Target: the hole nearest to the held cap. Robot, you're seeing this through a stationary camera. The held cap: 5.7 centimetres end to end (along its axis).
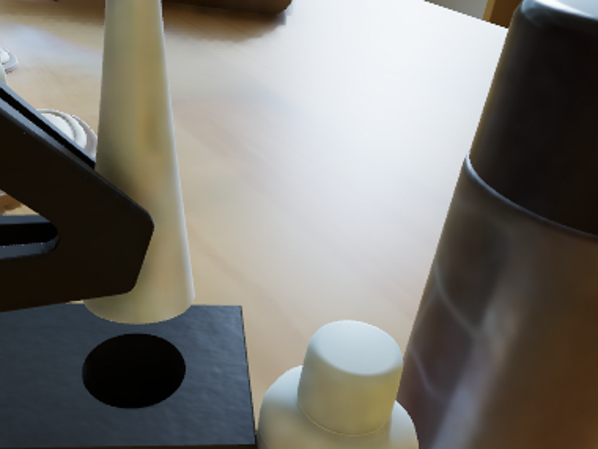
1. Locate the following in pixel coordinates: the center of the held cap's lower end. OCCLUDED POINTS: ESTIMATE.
(139, 299)
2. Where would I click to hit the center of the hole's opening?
(134, 368)
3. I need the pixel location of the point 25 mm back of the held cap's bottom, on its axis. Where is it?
(137, 176)
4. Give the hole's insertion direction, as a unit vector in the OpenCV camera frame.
[-0.09, 0.80, 0.60]
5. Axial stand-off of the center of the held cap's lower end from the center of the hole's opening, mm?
20.6 mm
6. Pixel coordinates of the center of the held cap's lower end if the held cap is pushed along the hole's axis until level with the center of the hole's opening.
(142, 373)
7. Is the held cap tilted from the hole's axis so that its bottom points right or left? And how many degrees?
1° left
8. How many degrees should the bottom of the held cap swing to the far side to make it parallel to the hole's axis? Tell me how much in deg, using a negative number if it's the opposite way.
+12
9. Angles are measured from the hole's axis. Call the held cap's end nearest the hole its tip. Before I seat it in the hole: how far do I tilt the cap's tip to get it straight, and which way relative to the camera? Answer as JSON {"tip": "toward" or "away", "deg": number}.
{"tip": "away", "deg": 12}
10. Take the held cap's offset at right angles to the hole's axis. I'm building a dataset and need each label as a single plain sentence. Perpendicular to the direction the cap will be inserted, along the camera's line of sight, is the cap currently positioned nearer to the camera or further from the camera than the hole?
It is positioned nearer to the camera.
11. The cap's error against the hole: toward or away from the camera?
Toward
